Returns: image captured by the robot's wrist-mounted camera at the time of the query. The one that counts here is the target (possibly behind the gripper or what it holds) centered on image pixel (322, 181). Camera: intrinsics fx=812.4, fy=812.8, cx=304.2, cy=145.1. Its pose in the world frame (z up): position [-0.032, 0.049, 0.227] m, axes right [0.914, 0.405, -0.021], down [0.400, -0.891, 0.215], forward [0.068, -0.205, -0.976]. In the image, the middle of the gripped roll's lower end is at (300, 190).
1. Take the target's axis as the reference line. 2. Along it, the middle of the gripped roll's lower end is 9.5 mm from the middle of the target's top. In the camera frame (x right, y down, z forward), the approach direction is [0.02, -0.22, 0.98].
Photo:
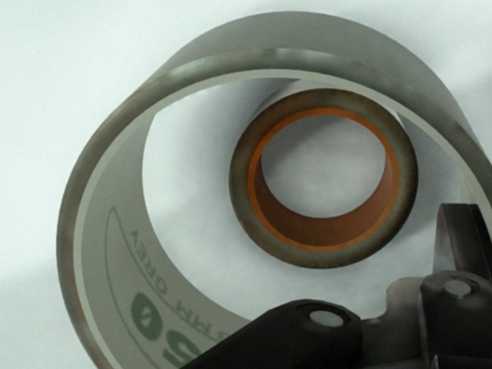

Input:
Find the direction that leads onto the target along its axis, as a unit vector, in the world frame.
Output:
[0.00, 0.00, -1.00]

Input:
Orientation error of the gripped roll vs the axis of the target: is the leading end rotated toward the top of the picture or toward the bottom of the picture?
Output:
up

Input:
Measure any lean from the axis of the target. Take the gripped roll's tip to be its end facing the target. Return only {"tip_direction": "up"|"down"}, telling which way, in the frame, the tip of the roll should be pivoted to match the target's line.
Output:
{"tip_direction": "down"}

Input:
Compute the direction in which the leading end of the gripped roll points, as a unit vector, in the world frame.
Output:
[-0.01, 0.08, -1.00]

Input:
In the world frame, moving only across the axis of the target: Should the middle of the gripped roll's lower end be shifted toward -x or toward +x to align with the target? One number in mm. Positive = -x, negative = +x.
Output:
-5.1

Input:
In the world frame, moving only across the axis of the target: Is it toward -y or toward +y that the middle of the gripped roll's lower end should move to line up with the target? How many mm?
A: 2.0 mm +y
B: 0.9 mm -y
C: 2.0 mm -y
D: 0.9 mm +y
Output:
A

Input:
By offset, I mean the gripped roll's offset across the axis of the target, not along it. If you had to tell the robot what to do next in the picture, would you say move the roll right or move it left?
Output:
I'd say move it right.

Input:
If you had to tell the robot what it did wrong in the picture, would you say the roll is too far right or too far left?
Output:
I'd say it's too far left.

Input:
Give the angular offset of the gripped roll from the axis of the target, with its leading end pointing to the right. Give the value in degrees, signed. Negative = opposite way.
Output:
1

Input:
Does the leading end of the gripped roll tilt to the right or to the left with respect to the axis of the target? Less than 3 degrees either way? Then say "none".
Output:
none
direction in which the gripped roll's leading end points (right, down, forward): [0.05, -0.29, 0.95]
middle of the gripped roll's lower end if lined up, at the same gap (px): (323, 191)
